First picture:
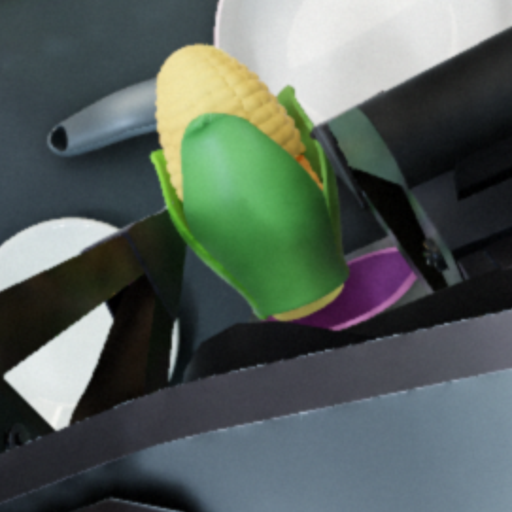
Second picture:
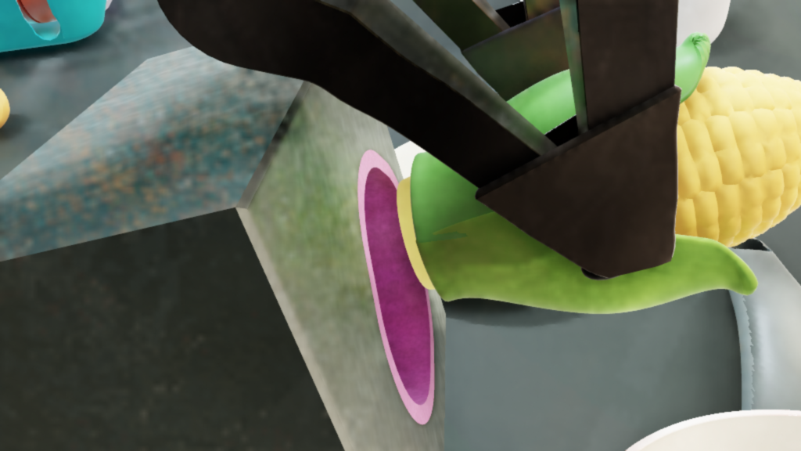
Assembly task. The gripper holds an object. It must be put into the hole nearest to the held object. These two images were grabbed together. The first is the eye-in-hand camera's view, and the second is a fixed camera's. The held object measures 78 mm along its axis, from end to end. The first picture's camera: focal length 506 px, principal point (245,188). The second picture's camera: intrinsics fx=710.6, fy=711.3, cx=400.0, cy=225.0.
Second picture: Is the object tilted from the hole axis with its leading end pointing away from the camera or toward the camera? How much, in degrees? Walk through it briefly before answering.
If it were straight, the object would be seen about 80° from end-on
It's seen about 78° from end-on
Its tail end leans 80 - 78 = 2° toward the camera, so its leading end points away from the camera
Answer: 2 deg away

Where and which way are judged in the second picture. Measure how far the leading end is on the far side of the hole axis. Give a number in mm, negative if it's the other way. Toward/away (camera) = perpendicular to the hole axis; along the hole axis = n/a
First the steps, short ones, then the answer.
The second picture: leading end at (413,235), hole at (402,282)
The first picture: leading end at (308,299), hole at (341,290)
Let g be the gap along the axis, d the offset away from the second picture's camera, and s the offset downward in the second picture
s ≈ -8.6 mm
In the second picture it looks 4.0 mm out along the axis: 0.98 g + 0.2 d + 0.01 s = 4.0
In the first picture it looks -9.6 mm across the axis (right is positive): -0.79 d + 0.61 s = -9.6
Solving: g = 3.0 mm, d = 5.5 mm
Answer: +5.5

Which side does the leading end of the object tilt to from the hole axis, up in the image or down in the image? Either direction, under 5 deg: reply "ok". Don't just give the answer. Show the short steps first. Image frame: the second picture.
Leading end at (413,235)
50 mm back along its center line: (672,171)
If it were straight, that would be at (672,180)
The difference has a component of 8.8 px up in the image
At about 5.41 px/mm, that's 8.8 / 5.41 = 1.6 mm
Its tail end leans asin(1.6 / 50) = 2° that way, so its leading end points down in the image
Answer: ok

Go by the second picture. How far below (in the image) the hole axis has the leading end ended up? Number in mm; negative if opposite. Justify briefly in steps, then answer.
Leading end at (413,235), hole at (402,282)
Gap along the axis ≈ 3.0 mm
Pushed straight in, it lands at (399,238)
Its miss has a component of 43.9 px up in the image
Scale that way ≈ 5.11 px/mm
Offset = 43.9 / 5.11 = 8.6 mm
Answer: -8.6

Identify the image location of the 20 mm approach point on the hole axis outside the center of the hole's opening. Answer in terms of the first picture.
(311,229)

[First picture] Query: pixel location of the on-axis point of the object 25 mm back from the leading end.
(269,222)

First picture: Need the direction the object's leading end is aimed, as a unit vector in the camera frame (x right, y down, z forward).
[0.45, 0.89, 0.11]

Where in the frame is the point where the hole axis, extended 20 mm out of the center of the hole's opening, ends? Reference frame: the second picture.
(505,261)

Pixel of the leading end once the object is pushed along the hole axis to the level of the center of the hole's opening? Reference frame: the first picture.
(313,308)

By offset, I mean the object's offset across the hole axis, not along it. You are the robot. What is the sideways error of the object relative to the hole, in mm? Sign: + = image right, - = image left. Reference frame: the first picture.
-9.7 mm
